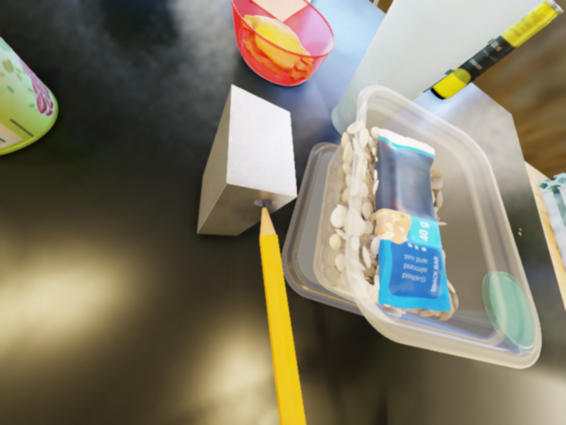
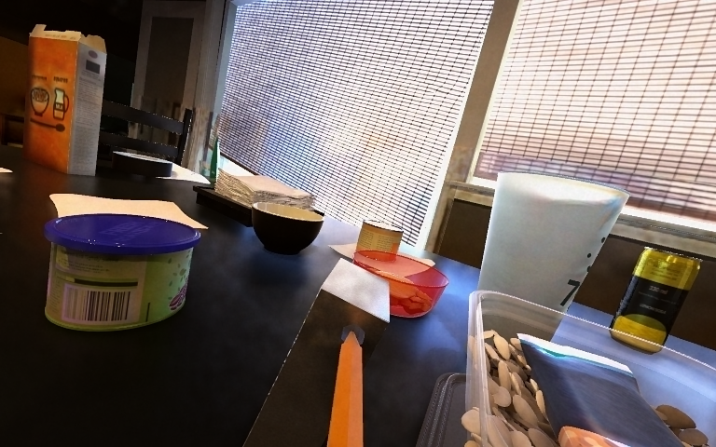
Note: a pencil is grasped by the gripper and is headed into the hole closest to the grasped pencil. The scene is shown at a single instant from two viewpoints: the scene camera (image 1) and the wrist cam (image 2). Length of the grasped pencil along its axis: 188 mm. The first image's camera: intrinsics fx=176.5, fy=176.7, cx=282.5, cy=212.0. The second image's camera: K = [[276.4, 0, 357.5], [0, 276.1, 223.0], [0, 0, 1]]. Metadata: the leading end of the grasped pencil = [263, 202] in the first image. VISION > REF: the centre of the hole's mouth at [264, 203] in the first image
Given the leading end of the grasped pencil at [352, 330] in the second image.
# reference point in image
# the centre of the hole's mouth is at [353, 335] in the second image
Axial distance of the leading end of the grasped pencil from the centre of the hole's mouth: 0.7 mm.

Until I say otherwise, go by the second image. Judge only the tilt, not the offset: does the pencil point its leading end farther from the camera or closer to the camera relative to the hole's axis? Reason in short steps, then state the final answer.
If it were straight, the pencil would be seen about 29° from end-on
It's seen about 25° from end-on
Its tail end leans 29 - 25 = 4° closer to the camera, so its leading end points farther from the camera
=> Farther

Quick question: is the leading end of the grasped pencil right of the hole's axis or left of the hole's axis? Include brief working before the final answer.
Leading end at [352, 330], hole at [353, 335]
Gap along the axis ≈ 0.7 mm
Pushed straight in, it lands at [352, 329]
Its miss has a component of 2.1 px left
Scale that way ≈ 2.52 px/mm
Offset = 2.1 / 2.52 = 0.8 mm
=> Left

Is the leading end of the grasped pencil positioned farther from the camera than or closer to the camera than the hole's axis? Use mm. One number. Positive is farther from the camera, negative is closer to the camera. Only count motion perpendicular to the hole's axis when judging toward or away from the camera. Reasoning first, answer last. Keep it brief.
The second image: leading end at [352, 330], hole at [353, 335]
The first image: leading end at [263, 202], hole at [264, 203]
Let g be the gap along the axis, d the offset away from the second image's camera, and s the offset to the right in the second image
s ≈ -0.9 mm
In the second image it looks -1.8 mm out along the axis: 0.5 g + 0.87 d + 0.01 s = -1.8
In the first image it looks -0.3 mm out along the axis: 0.93 g + 0.36 d + 0.08 s = -0.3
Solving: g = 0.7 mm, d = -2.5 mm
=> -2.5
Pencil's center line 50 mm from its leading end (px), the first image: [280, 333]
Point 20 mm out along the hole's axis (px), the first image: [265, 246]
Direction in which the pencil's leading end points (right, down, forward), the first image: [-0.16, -0.92, 0.36]
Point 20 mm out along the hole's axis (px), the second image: [345, 367]
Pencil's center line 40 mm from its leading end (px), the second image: [347, 401]
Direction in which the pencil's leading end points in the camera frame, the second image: [0.01, -0.07, 1.00]
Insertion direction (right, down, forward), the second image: [0.11, -0.12, 0.99]
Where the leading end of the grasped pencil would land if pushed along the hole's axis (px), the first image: [263, 200]
